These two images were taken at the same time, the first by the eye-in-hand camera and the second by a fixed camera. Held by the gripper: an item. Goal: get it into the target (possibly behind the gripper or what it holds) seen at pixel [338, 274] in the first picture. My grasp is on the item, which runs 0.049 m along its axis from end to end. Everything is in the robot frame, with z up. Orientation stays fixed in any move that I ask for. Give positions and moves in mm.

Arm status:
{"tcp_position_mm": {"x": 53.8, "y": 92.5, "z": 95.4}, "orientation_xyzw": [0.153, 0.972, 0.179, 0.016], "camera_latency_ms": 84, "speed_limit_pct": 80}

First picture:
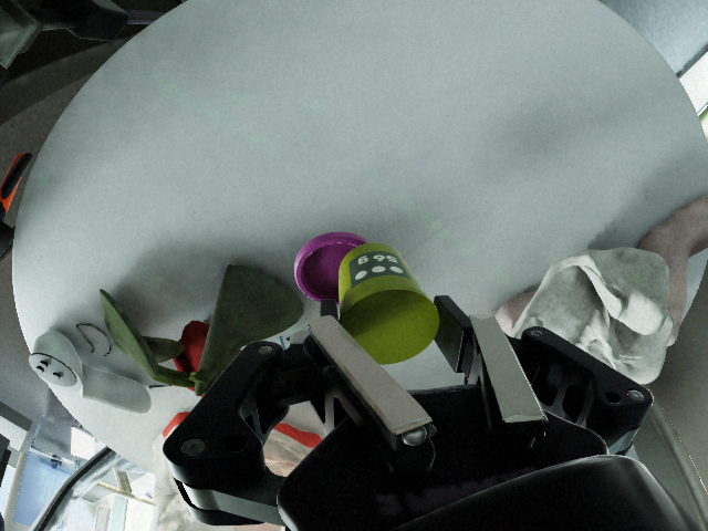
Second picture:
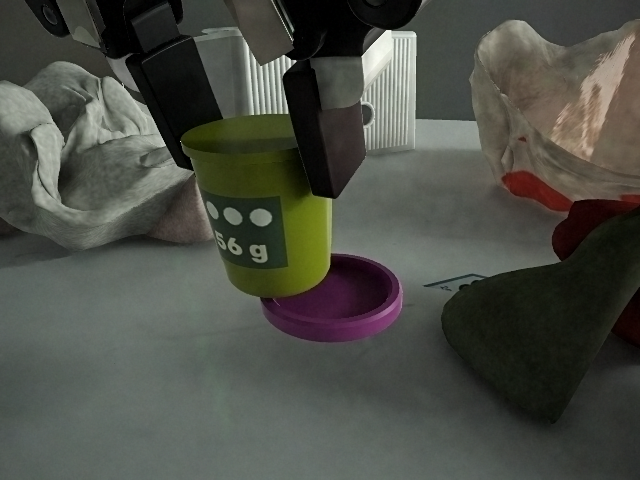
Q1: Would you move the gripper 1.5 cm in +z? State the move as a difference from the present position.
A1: {"x": 0.0, "y": 0.0, "z": 15.0}
